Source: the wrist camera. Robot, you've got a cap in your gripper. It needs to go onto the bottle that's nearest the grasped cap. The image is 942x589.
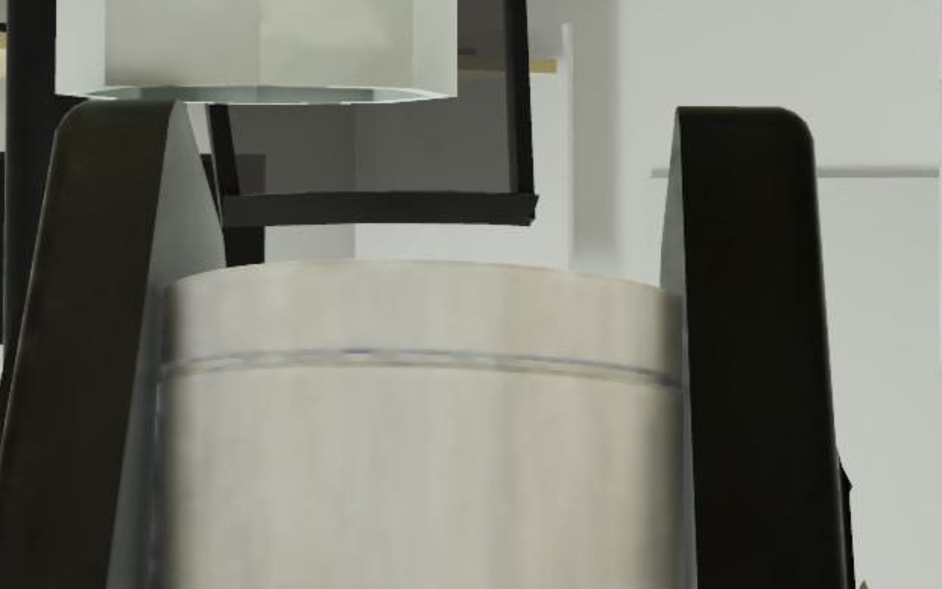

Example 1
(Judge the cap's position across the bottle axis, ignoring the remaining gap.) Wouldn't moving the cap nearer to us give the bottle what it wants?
No
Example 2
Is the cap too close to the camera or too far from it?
Too close
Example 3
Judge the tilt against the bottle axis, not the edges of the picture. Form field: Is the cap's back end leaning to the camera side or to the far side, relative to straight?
The back end leans 13° to the camera side.
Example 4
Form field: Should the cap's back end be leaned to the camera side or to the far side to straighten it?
The back end should be leaned 13° to the far side.
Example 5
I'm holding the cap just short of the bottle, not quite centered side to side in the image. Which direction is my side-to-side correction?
Leftward.
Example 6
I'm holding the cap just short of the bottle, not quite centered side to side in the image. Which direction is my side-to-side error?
Rightward.
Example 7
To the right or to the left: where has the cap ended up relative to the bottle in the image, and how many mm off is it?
To the right, 10 mm
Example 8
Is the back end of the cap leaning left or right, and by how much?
Left, 2°
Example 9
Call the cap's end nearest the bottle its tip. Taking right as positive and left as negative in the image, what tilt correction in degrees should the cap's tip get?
-2°
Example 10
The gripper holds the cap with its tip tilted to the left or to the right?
The tip is tilted to the right.
